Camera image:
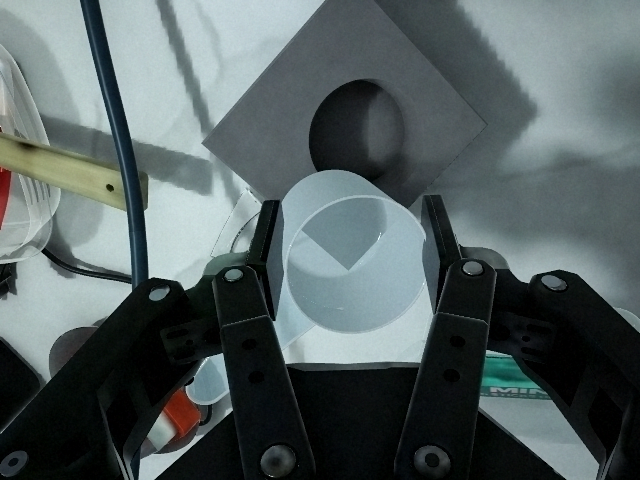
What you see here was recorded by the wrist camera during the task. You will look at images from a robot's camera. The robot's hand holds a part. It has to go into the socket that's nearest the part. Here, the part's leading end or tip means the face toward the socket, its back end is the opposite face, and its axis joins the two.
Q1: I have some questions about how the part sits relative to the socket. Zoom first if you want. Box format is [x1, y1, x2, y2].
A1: [150, 40, 530, 420]
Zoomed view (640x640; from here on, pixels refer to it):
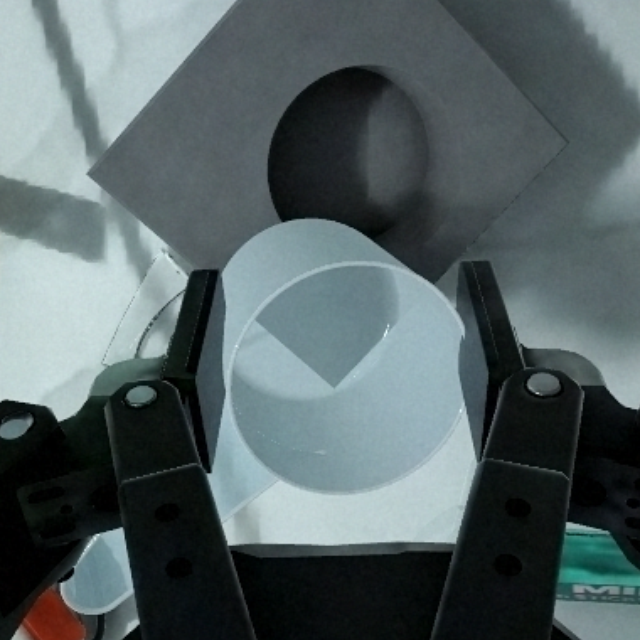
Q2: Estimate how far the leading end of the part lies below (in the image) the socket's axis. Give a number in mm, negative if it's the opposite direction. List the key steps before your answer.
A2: Leading end at [305, 309], socket at [366, 169]
Gap along the axis ≈ 7.8 mm
Pushed straight in, it lands at [300, 301]
Its miss has a component of 131.1 px down in the image
Scale that way ≈ 4.06 px/mm
Offset = 131.1 / 4.06 = 32.3 mm
=> 32.3
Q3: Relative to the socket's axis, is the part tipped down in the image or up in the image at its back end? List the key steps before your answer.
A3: Leading end at [305, 309]
30 mm back along its center line: [332, 352]
If it were straight, that would be at [326, 347]
The difference has a component of 5.5 px down in the image
At about 4.61 px/mm, that's 5.5 / 4.61 = 1.2 mm
Its back end leans asin(1.2 / 30) = 2° that way, so its leading end points up in the image
=> Down
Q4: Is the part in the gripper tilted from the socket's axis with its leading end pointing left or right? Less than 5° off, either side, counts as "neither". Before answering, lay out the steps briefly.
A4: Leading end at [305, 309]
30 mm back along its center line: [332, 352]
If it were straight, that would be at [326, 347]
The difference has a component of 6.1 px right
At about 4.78 px/mm, that's 6.1 / 4.78 = 1.3 mm
Its back end leans asin(1.3 / 30) = 2° that way, so its leading end points left
=> neither
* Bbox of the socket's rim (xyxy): [267, 64, 462, 266]
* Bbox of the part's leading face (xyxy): [213, 218, 394, 394]
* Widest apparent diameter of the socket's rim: 203 px
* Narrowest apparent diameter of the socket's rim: 192 px
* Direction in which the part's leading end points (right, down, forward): [-0.17, -0.32, 0.93]
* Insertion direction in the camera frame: [-0.13, -0.29, 0.95]
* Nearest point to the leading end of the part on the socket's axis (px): [373, 172]
